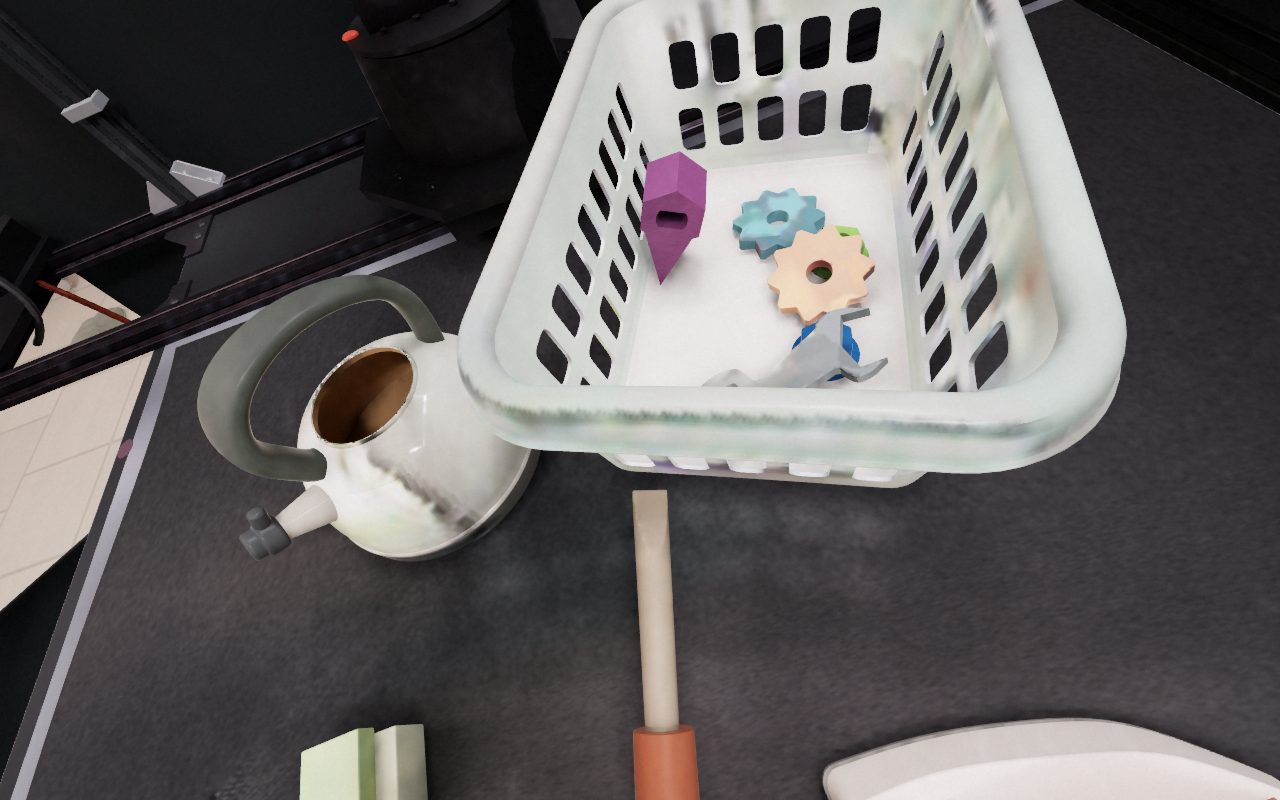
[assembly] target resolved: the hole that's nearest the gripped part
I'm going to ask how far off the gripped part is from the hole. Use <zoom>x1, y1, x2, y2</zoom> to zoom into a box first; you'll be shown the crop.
<zoom>400, 150, 930, 680</zoom>
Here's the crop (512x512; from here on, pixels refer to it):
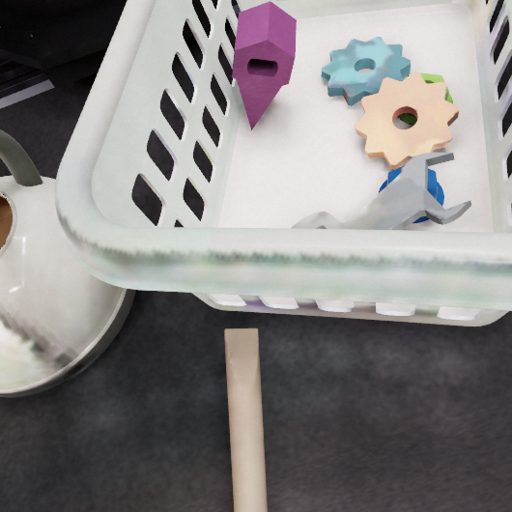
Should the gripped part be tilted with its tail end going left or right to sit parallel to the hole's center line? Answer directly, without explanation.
Left
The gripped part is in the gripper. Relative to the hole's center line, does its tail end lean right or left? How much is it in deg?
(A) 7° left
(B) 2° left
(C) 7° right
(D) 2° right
C
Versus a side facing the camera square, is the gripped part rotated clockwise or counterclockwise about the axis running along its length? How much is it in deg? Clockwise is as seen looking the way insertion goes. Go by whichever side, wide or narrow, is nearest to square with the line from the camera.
8° clockwise
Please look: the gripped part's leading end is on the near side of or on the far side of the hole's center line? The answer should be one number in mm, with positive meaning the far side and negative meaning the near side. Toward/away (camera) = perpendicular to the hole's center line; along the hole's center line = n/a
-2.0
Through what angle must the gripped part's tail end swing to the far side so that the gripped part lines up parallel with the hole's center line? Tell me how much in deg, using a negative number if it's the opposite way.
-5
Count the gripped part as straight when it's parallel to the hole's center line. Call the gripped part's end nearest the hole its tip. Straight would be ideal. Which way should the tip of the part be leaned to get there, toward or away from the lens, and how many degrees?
Away from the lens, 5°
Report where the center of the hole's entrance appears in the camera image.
(262, 67)
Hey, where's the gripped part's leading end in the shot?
(241, 328)
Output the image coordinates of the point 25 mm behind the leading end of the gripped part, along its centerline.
(244, 394)
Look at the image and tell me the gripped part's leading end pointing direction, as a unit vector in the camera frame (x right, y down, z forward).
[-0.05, -0.91, 0.41]
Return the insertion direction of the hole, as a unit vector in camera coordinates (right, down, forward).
[0.08, -0.87, 0.49]
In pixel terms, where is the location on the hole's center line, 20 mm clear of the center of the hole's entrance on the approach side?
(260, 94)
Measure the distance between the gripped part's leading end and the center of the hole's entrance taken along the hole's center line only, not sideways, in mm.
149.7
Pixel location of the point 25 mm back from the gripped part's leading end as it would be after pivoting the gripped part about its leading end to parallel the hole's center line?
(235, 393)
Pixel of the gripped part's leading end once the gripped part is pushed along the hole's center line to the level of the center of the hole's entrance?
(261, 64)
